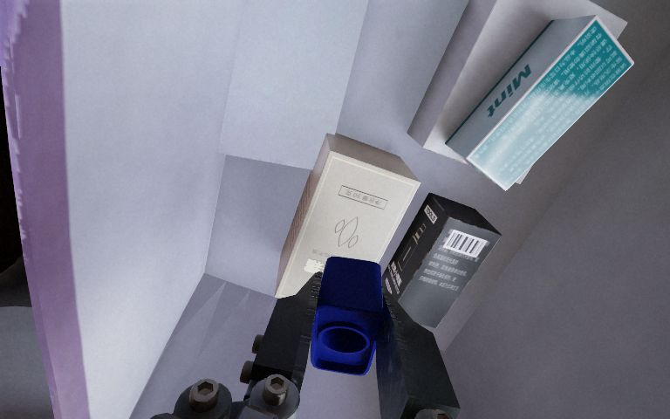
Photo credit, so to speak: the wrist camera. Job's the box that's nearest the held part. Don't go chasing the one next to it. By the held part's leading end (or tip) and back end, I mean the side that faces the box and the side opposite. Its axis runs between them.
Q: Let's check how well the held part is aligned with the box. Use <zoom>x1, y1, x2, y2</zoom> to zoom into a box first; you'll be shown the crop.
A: <zoom>170, 110, 470, 410</zoom>
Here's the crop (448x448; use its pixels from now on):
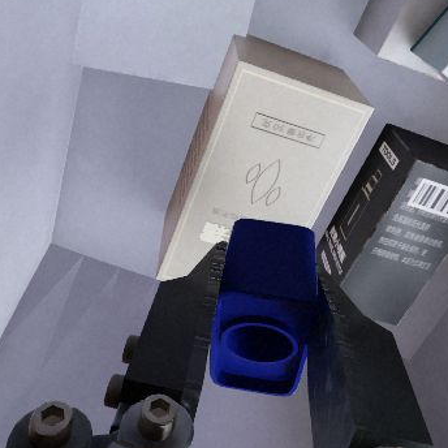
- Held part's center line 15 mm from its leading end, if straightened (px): [273, 309]

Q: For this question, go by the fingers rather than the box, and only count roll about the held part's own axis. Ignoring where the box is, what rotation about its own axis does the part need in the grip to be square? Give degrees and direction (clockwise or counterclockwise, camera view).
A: 7° clockwise

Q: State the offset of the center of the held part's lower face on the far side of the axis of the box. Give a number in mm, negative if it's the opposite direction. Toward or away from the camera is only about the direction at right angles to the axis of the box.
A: 0.2
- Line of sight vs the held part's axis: 53°
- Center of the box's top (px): [257, 200]
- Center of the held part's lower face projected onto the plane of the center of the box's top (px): [256, 201]

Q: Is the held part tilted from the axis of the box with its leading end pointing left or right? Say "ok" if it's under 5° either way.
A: Right

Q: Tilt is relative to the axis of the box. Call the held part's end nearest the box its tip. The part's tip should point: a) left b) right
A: a
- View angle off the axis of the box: 33°

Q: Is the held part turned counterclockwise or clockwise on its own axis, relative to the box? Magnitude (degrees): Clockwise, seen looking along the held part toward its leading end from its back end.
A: 17° counterclockwise

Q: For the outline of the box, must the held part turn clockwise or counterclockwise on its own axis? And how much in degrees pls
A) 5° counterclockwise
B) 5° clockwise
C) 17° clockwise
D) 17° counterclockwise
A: C

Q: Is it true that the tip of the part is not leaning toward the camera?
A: No

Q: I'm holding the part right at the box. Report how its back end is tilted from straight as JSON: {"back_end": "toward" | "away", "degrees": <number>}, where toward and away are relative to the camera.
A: {"back_end": "away", "degrees": 10}
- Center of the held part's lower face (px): [267, 271]
